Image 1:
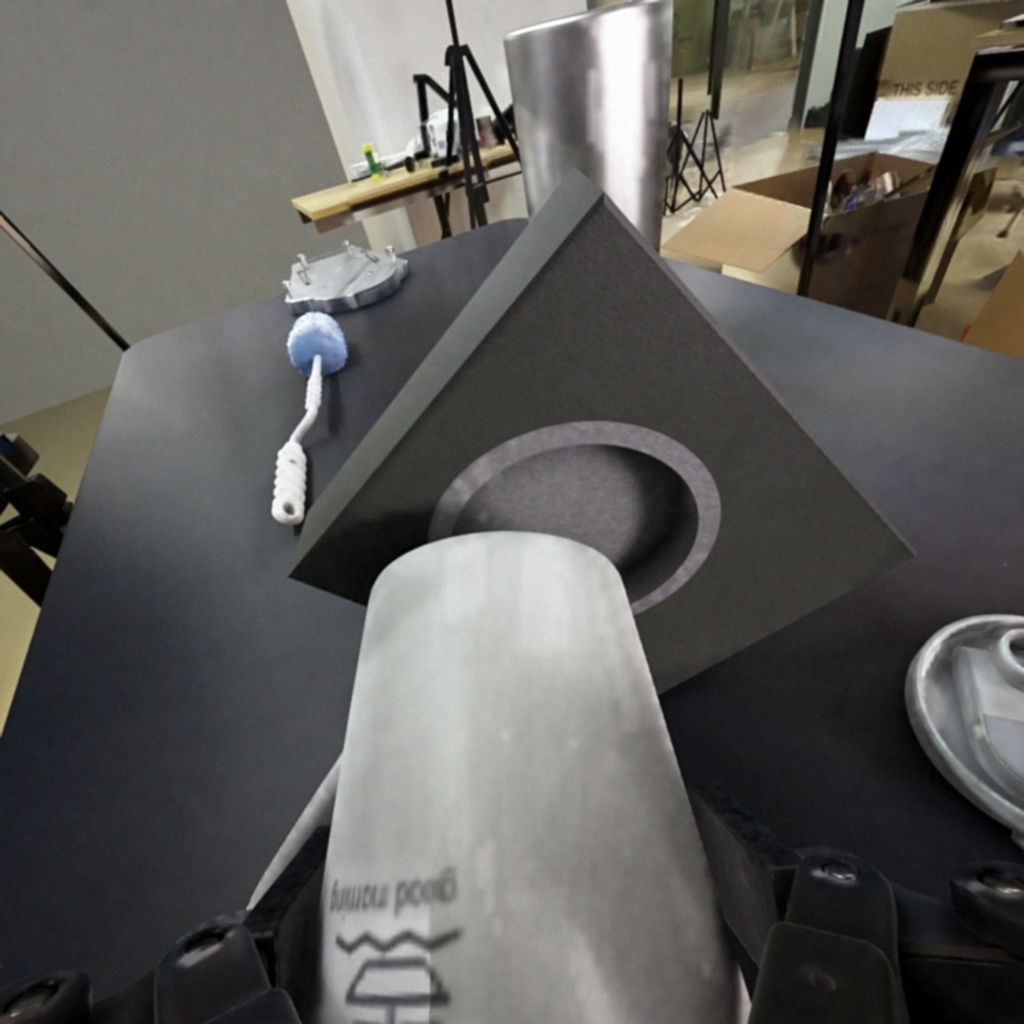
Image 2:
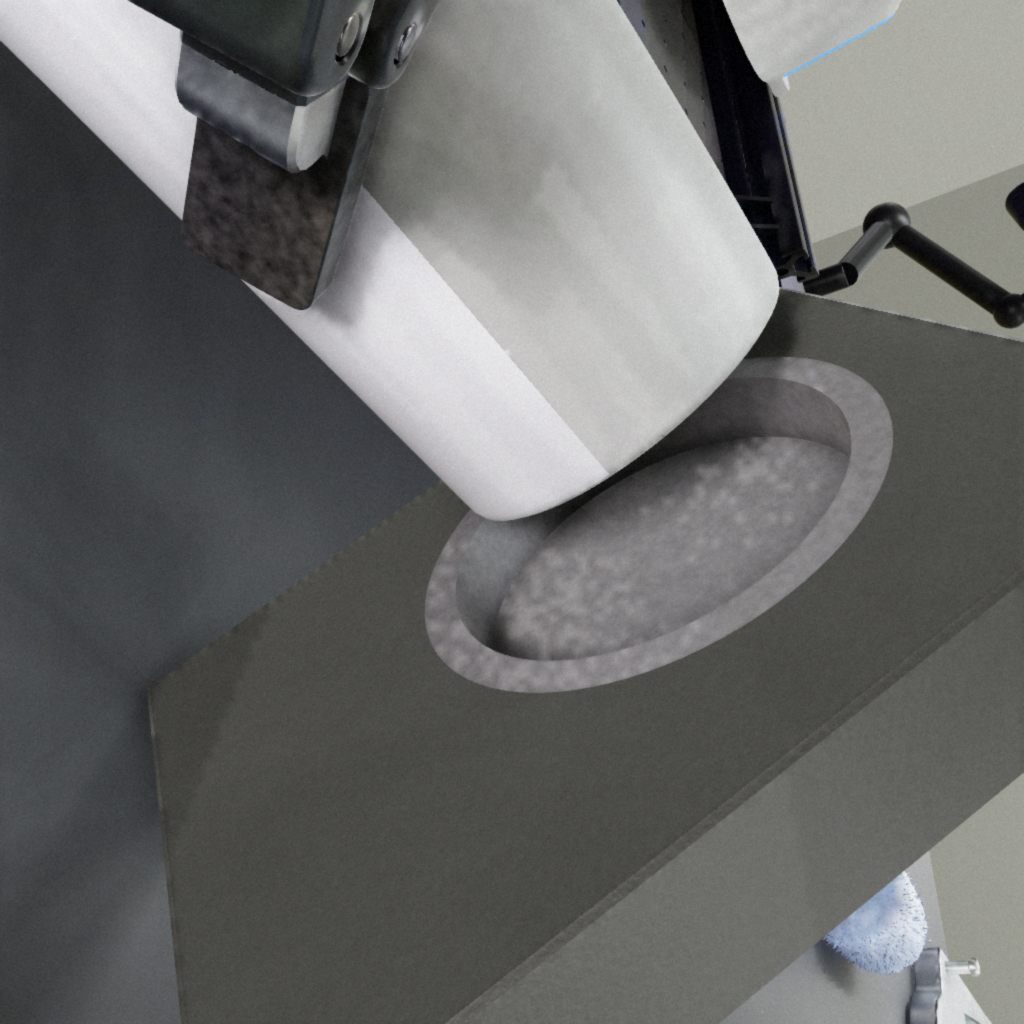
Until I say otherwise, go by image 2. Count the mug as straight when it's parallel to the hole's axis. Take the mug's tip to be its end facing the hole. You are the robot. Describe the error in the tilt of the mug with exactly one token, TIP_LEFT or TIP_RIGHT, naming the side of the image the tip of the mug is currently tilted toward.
TIP_RIGHT
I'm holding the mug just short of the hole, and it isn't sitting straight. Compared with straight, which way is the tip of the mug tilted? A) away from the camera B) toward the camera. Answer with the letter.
B
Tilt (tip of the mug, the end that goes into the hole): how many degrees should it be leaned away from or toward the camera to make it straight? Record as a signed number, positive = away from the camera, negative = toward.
7°
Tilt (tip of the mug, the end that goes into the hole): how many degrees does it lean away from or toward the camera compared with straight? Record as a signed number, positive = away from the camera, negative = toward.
-7°
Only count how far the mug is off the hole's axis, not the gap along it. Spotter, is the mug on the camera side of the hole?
No
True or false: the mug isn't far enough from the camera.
False
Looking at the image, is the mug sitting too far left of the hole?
No
